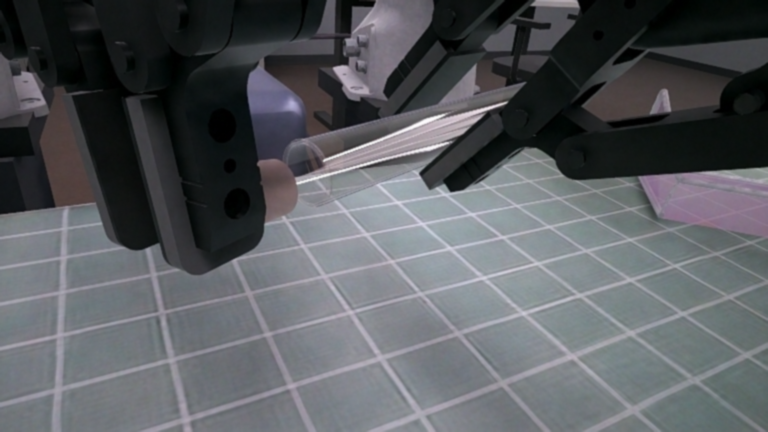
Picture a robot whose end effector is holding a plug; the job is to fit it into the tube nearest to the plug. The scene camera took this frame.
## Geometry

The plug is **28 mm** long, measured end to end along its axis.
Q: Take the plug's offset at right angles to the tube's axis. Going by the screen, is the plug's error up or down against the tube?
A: The error is down on the screen.
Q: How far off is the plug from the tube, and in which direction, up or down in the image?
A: 1.0 mm down
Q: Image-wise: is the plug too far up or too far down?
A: Too far down
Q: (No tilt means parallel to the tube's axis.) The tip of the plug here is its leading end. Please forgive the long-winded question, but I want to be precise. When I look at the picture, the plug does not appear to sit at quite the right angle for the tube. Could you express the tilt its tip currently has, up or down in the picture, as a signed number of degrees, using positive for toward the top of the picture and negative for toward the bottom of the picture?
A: -3°
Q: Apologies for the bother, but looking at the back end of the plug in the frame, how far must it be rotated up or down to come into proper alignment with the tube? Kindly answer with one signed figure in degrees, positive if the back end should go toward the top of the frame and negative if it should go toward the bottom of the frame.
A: -3°
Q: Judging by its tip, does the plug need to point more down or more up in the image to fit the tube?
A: up
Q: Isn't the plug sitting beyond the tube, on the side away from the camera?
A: Yes
